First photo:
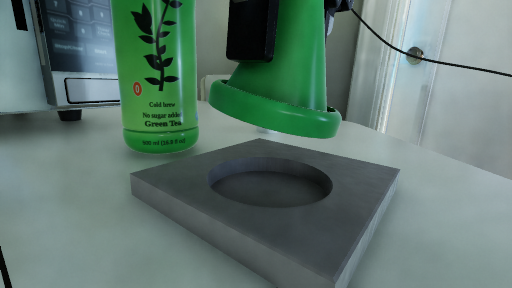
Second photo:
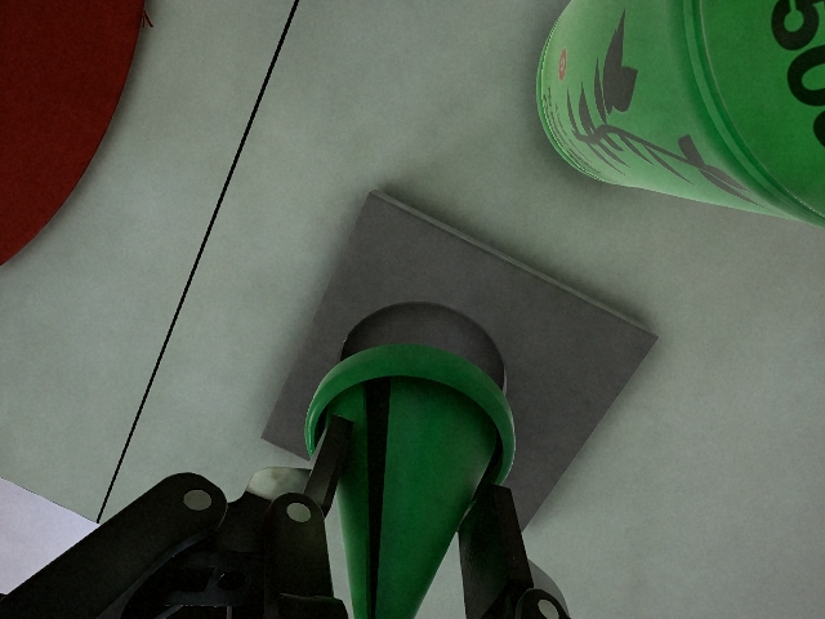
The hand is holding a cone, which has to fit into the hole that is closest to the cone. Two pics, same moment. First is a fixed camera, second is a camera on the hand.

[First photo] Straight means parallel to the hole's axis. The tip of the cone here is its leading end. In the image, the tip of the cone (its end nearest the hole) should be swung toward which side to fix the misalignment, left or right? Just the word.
right
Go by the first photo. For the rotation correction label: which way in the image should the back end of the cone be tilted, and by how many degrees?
Left, 12°
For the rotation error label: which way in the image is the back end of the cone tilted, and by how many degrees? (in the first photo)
Right, 12°
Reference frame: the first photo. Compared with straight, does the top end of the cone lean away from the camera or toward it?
toward
